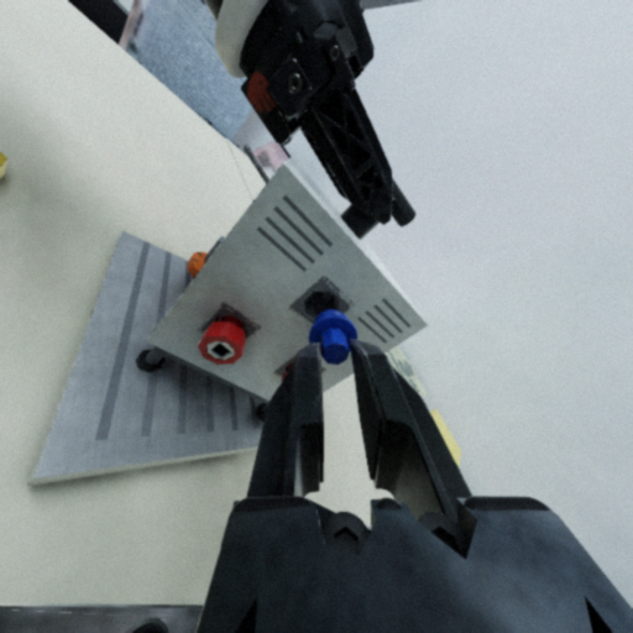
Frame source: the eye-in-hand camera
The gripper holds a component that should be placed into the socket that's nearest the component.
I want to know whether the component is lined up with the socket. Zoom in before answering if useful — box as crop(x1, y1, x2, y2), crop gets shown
crop(260, 270, 390, 400)
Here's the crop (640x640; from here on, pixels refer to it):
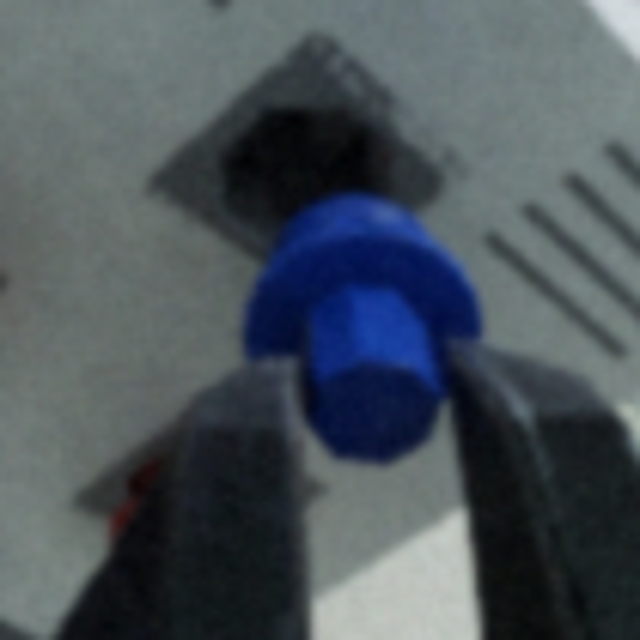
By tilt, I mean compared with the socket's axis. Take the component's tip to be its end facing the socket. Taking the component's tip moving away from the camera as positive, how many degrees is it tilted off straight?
10°
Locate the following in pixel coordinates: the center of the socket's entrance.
[303, 180]
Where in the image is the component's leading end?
[350, 261]
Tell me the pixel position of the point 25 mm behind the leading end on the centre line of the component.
[371, 394]
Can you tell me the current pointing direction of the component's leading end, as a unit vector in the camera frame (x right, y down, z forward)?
[-0.02, -0.45, 0.89]
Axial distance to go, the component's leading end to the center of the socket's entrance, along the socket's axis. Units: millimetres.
13.4 mm
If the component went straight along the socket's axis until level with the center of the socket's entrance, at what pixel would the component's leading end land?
[337, 193]
